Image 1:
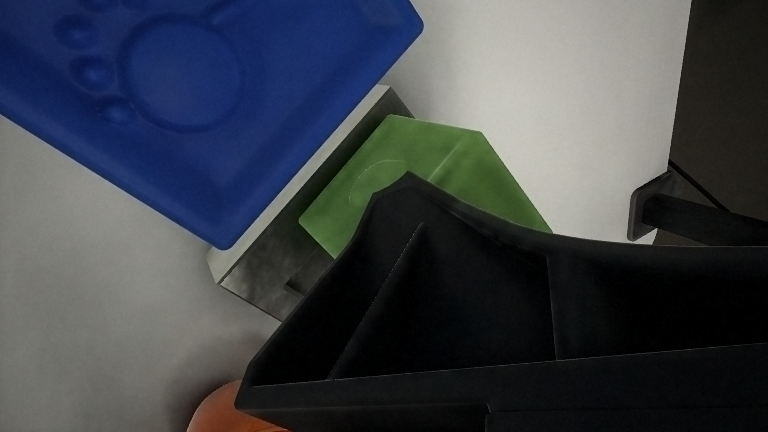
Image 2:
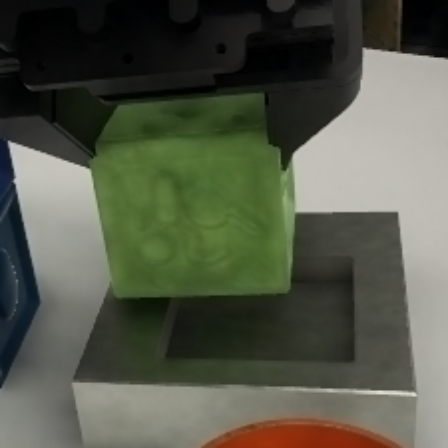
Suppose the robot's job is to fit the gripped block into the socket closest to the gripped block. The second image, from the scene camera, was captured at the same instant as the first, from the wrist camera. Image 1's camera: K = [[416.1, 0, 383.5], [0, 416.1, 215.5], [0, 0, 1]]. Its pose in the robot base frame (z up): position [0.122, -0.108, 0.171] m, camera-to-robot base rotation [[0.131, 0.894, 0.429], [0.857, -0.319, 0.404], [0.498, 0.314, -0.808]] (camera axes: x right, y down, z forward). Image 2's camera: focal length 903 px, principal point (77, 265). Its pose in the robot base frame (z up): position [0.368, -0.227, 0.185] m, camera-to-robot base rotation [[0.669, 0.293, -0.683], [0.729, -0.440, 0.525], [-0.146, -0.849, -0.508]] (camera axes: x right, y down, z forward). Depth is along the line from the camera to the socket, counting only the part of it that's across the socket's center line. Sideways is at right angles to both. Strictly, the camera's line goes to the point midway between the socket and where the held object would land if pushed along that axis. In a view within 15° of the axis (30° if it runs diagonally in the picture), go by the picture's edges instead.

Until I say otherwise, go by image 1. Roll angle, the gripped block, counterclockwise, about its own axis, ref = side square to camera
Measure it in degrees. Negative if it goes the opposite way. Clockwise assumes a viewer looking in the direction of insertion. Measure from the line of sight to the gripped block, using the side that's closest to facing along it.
-12
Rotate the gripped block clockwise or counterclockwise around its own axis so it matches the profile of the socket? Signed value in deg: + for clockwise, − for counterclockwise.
1
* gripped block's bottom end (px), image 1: (386, 206)
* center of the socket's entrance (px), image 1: (369, 267)
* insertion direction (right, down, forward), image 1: [-0.50, -0.31, 0.81]
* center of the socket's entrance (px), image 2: (259, 304)
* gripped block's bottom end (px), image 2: (209, 252)
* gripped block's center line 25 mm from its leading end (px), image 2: (201, 184)
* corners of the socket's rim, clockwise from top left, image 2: (182, 256), (353, 256), (355, 363), (154, 357)
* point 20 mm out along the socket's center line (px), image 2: (256, 248)
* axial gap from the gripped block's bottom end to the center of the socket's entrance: 4.2 mm
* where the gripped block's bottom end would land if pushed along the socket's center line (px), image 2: (210, 262)
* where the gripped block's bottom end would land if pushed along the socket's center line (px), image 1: (381, 203)
